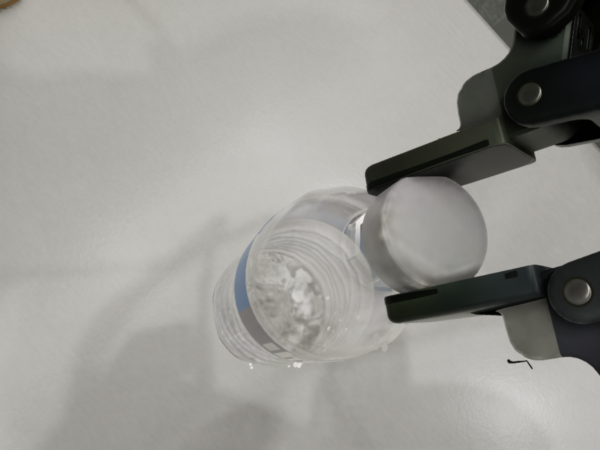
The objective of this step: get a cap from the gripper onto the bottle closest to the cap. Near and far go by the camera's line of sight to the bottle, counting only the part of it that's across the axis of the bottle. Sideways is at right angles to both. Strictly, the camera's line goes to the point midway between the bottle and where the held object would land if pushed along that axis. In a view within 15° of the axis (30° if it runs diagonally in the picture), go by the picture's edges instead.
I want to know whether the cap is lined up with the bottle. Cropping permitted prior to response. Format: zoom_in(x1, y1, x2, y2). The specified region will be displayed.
zoom_in(270, 160, 480, 370)
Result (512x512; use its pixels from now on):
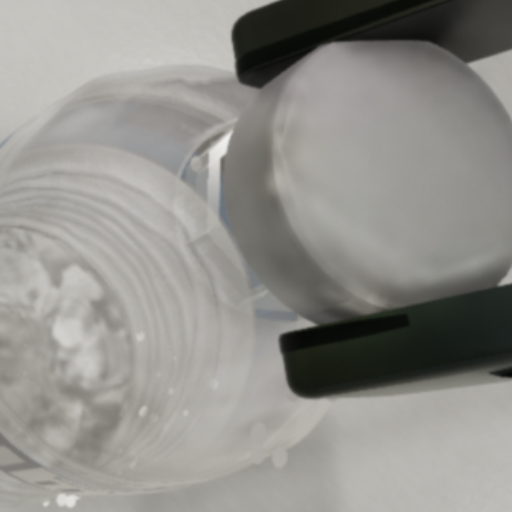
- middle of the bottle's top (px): (302, 201)
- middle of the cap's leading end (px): (347, 198)
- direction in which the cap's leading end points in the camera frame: [-0.32, 0.27, 0.91]
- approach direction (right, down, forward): [-0.24, 0.24, 0.94]
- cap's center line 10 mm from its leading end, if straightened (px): (389, 177)
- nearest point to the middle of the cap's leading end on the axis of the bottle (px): (345, 178)
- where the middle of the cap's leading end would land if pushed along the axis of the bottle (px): (303, 220)
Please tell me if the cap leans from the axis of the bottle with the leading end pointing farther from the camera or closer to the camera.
closer
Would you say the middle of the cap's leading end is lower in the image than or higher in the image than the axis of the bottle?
lower
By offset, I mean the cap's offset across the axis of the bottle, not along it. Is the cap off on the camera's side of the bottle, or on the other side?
the camera's side
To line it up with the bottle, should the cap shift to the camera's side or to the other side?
the other side
